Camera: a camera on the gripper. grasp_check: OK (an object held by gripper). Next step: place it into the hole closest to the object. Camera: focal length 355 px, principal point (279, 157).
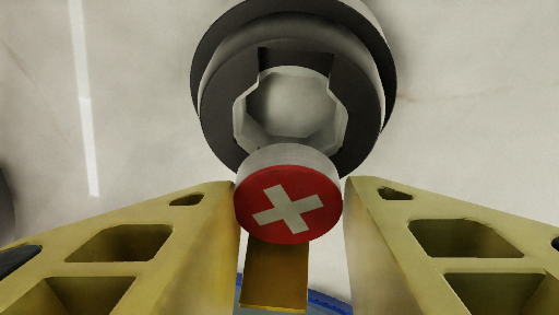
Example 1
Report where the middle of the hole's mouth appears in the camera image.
(289, 120)
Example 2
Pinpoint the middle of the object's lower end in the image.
(287, 183)
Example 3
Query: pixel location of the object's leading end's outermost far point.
(284, 217)
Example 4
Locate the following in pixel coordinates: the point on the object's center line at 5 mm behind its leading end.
(287, 199)
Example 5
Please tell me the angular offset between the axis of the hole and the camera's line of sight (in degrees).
34
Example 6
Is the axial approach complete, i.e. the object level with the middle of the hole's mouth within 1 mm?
No
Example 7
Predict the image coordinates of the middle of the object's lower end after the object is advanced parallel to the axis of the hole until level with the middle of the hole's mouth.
(289, 149)
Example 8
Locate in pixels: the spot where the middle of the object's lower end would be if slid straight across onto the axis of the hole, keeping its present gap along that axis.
(286, 153)
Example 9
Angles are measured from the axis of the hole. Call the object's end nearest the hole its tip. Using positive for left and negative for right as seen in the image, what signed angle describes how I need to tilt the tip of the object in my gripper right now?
-3°
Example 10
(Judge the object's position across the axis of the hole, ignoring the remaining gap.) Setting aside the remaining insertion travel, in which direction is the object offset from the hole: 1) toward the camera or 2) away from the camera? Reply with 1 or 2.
2
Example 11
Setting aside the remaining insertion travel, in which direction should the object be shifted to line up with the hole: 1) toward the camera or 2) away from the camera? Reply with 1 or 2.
1
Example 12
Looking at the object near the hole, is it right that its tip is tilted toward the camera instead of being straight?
No
